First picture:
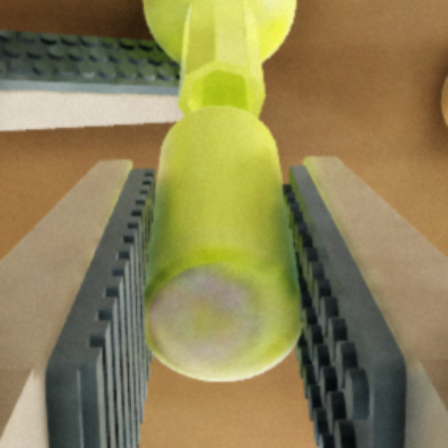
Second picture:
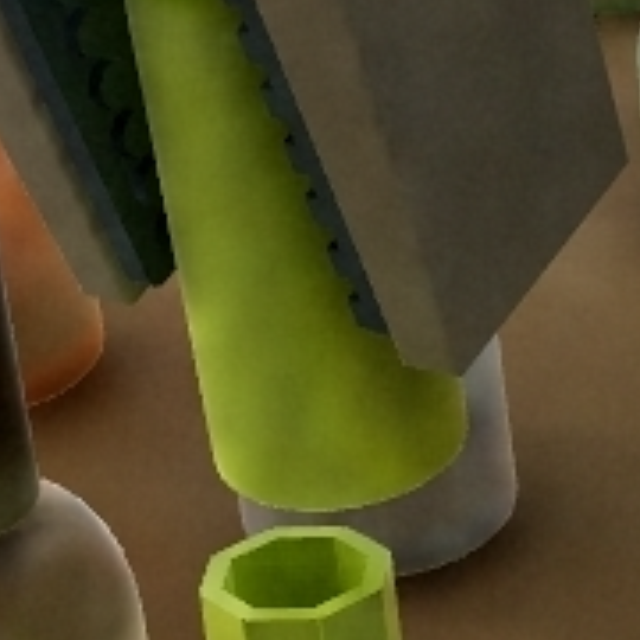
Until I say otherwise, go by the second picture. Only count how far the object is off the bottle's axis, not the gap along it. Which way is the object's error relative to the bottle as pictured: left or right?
Right
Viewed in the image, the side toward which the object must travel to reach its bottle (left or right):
Left
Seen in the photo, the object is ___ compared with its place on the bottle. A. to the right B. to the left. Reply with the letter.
A
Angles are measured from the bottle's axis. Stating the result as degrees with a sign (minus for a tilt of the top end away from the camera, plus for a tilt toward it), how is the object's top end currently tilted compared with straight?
+2°
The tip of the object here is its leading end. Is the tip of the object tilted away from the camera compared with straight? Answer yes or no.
yes
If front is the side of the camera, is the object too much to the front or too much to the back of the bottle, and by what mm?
Too much to the back, 4.0 mm.
